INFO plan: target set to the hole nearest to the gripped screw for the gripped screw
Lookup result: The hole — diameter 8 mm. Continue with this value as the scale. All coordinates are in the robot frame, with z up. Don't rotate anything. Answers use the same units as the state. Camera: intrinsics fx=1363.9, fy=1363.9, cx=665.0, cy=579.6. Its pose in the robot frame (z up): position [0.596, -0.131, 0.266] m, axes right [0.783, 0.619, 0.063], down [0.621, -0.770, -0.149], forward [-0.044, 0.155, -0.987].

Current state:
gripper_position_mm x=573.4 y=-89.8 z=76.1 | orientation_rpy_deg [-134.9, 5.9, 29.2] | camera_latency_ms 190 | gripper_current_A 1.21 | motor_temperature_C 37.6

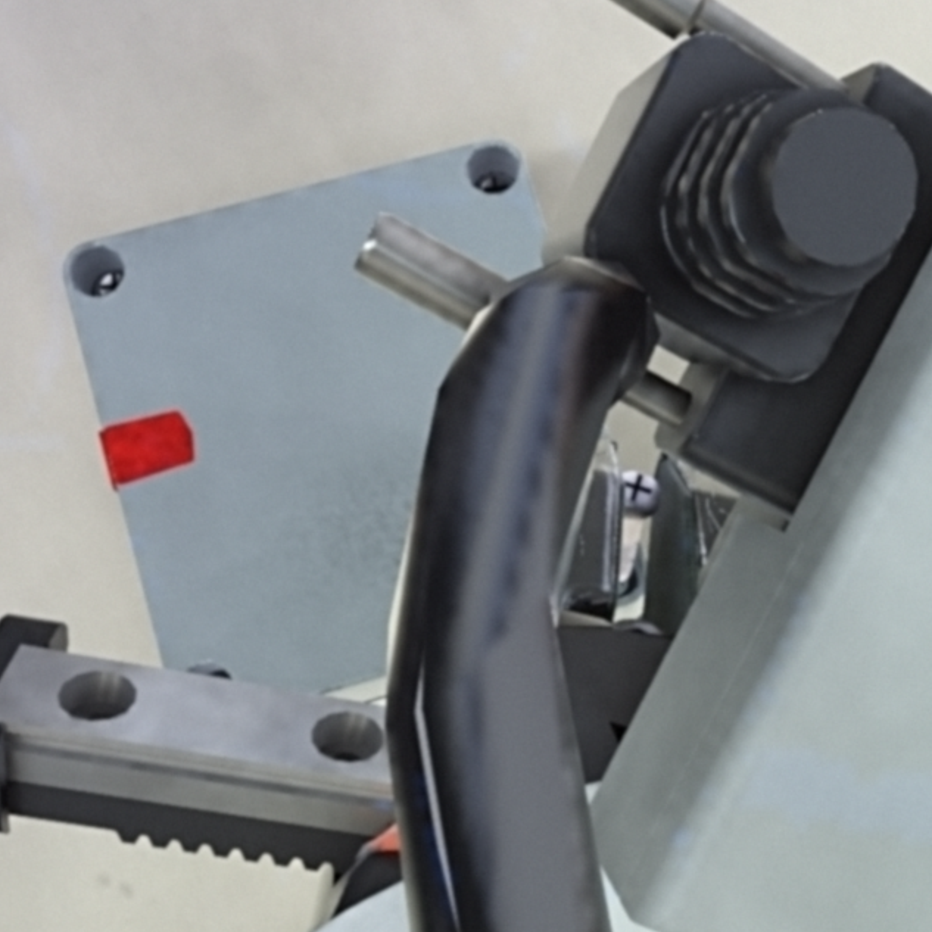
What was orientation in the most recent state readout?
[-134.9, 5.9, 29.2]
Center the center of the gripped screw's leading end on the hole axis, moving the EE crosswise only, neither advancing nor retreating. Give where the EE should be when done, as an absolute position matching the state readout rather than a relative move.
x=573.0 y=-89.5 z=76.1
